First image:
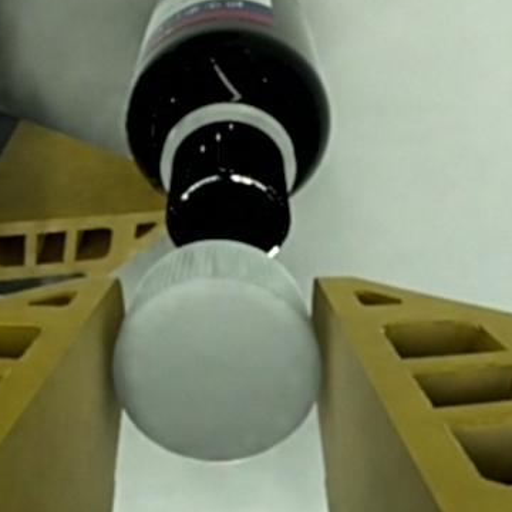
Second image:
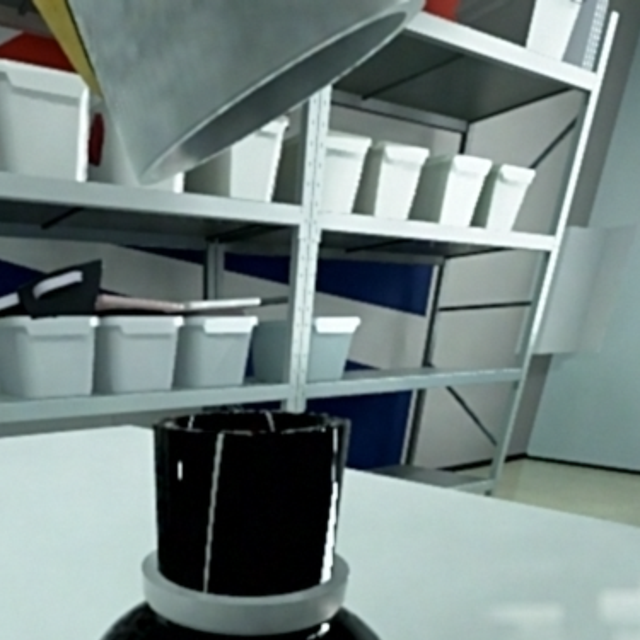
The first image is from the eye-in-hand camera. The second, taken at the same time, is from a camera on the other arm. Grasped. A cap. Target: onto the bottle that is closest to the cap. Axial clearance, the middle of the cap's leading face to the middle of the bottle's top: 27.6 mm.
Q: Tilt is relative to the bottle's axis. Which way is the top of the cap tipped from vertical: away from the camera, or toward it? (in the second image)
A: toward
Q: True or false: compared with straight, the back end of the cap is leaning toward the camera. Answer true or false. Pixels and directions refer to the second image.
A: true
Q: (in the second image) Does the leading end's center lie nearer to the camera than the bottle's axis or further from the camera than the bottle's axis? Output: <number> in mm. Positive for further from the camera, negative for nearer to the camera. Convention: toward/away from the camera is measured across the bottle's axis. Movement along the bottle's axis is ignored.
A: -2
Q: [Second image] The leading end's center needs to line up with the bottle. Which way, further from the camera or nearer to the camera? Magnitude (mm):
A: further, 2 mm
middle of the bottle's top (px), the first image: x=228, y=221
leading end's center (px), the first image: x=218, y=326
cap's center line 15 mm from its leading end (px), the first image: x=217, y=364
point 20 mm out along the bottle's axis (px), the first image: x=228, y=293
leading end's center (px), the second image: x=268, y=105
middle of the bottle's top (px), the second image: x=249, y=420
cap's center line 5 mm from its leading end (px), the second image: x=250, y=35
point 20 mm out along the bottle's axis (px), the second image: x=258, y=211
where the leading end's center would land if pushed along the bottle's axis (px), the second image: x=254, y=422
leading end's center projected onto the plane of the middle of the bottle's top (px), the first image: x=219, y=221
